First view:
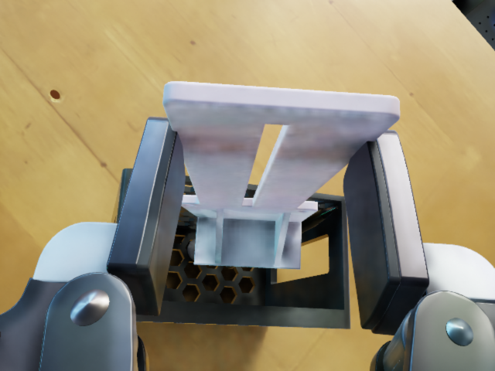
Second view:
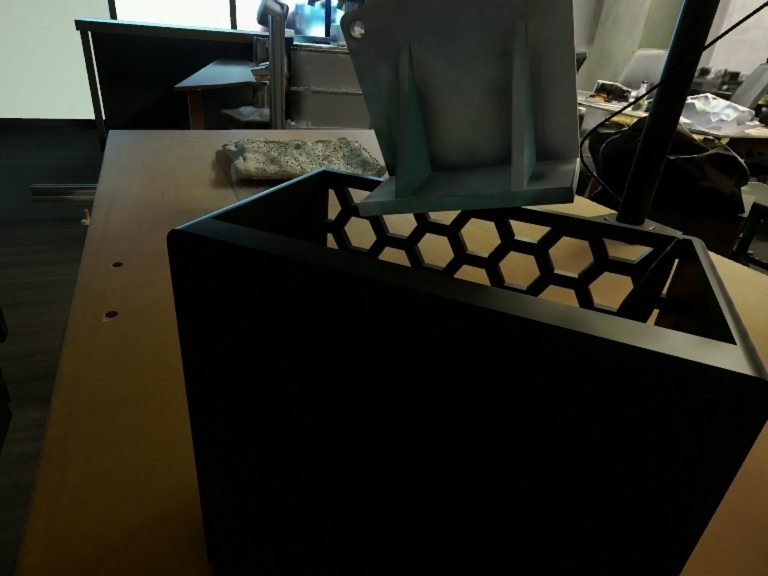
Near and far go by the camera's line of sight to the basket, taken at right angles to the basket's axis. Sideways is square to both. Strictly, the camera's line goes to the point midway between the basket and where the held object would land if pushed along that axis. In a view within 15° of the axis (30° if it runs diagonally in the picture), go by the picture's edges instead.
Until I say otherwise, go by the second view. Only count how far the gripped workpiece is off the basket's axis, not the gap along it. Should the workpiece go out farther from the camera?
No

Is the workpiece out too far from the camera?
Yes

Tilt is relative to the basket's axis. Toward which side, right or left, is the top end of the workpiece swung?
left

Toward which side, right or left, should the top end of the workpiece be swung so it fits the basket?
right
